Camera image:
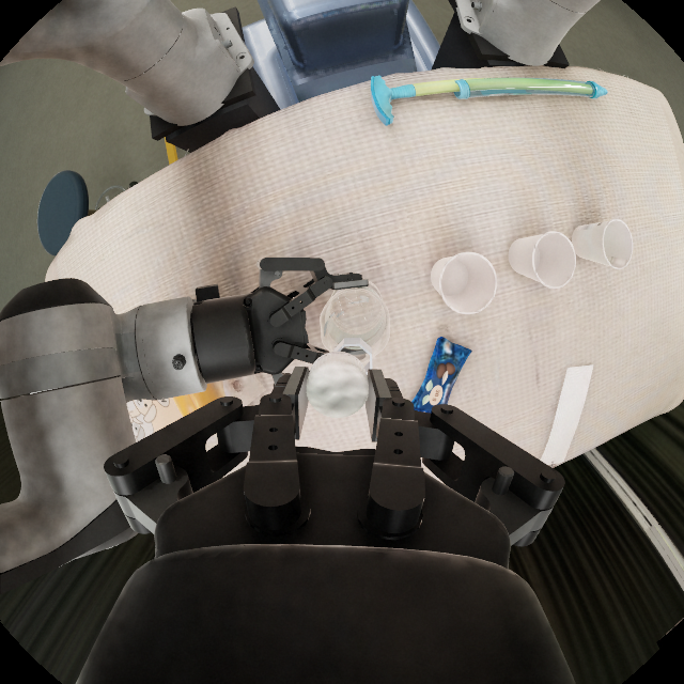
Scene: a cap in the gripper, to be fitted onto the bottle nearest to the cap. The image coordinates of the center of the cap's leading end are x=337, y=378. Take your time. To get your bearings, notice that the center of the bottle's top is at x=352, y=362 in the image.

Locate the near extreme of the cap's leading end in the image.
x=341, y=351

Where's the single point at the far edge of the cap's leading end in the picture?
x=334, y=404

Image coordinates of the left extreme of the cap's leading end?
x=309, y=375

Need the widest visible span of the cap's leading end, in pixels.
58 px

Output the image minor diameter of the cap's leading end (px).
53 px

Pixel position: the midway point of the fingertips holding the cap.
x=337, y=390

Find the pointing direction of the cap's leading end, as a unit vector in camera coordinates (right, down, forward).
[0.00, -0.27, 0.96]

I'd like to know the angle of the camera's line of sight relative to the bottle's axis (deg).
21 deg

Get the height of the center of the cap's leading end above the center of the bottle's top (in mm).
25.5 mm

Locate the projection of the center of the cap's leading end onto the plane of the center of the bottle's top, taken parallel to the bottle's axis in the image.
x=340, y=361

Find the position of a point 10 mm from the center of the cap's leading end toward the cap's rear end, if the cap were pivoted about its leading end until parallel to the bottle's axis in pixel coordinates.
x=336, y=386

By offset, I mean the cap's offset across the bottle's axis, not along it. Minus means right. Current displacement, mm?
7.2 mm

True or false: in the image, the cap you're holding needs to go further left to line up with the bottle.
False

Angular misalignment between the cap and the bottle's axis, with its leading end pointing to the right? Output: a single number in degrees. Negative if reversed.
-3

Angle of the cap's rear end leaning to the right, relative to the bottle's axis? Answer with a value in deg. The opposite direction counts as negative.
3
